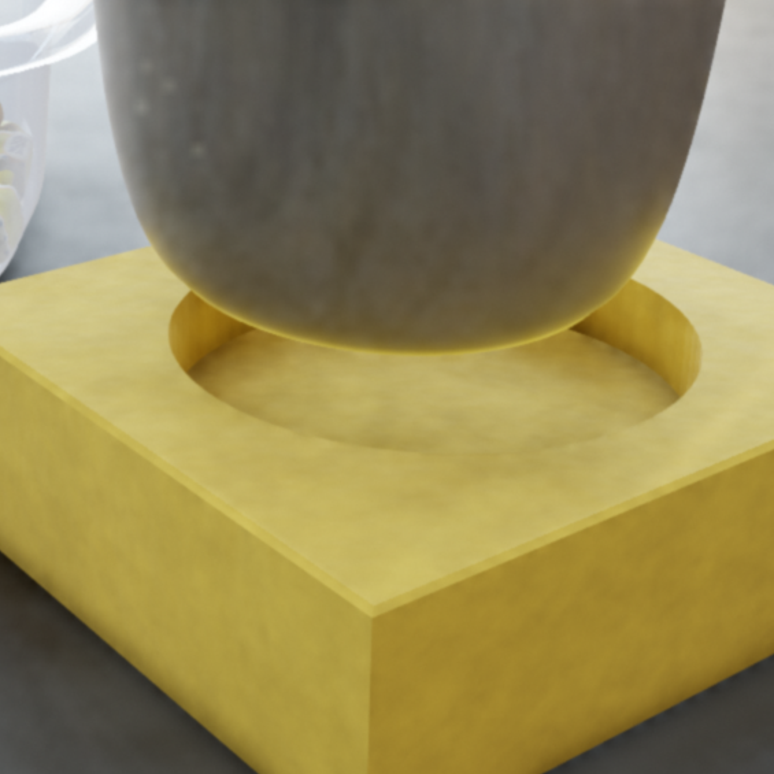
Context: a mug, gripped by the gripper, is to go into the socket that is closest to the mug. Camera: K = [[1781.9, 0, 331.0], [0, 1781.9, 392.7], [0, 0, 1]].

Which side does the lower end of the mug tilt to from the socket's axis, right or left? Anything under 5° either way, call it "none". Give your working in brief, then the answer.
Lower end at (389, 259)
30 mm back along its center line: (402, 61)
If it were straight, that would be at (395, 58)
The difference has a component of 7.5 px right
At about 7.2 px/mm, that's 7.5 / 7.2 = 1.0 mm
Its rear end leans asin(1.0 / 30) = 2° that way, so its lower end points left
Answer: none
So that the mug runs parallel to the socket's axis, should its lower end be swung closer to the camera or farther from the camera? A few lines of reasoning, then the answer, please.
If it were straight, the mug would be seen about 68° from end-on
It's seen about 66° from end-on
Its rear end leans 68 - 66 = 2° closer to the camera, so its lower end points farther from the camera
Answer: closer
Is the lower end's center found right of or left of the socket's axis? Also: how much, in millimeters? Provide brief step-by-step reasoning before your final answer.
Lower end at (389, 259), socket at (433, 329)
Gap along the axis ≈ 11.7 mm
Pushed straight in, it lands at (387, 332)
Its miss has a component of 46.0 px left
Scale that way ≈ 6.68 px/mm
Offset = 46.0 / 6.68 = 6.9 mm
Answer: 6.9 mm left
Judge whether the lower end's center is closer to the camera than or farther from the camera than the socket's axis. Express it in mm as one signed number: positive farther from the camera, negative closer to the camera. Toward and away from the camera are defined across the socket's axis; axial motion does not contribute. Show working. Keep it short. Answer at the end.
Lower end at (389, 259), socket at (433, 329)
Gap along the axis ≈ 11.7 mm
Pushed straight in, it lands at (387, 332)
Its miss has a component of 4.1 px closer to the camera
Scale that way ≈ 2.7 px/mm
Offset = 4.1 / 2.7 = 1.5 mm
Answer: -1.5
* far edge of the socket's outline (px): (434, 234)
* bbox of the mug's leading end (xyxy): [167, 176, 611, 362]
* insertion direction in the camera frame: [-0.01, 0.90, 0.44]
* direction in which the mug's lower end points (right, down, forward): [-0.05, 0.88, 0.48]
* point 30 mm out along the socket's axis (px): (441, 137)
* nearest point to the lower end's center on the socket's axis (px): (436, 257)
